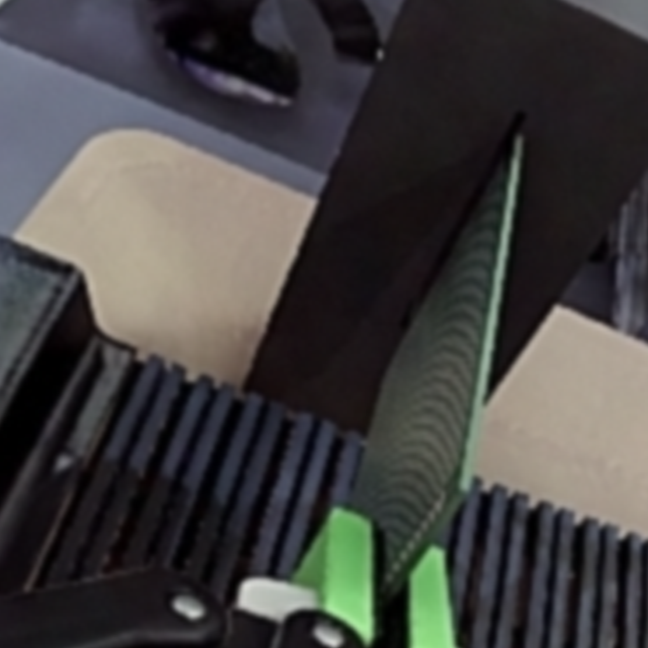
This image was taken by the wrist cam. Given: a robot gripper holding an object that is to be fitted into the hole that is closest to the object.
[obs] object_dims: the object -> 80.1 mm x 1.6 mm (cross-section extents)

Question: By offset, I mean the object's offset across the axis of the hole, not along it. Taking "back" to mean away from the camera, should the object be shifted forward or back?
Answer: forward

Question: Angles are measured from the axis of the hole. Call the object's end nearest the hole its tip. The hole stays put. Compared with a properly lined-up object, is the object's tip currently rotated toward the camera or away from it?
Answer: The tip is rotated 9° away from the camera.

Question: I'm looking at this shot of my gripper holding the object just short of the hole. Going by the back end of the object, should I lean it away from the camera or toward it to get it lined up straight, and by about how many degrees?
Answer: Away from the camera, 9°
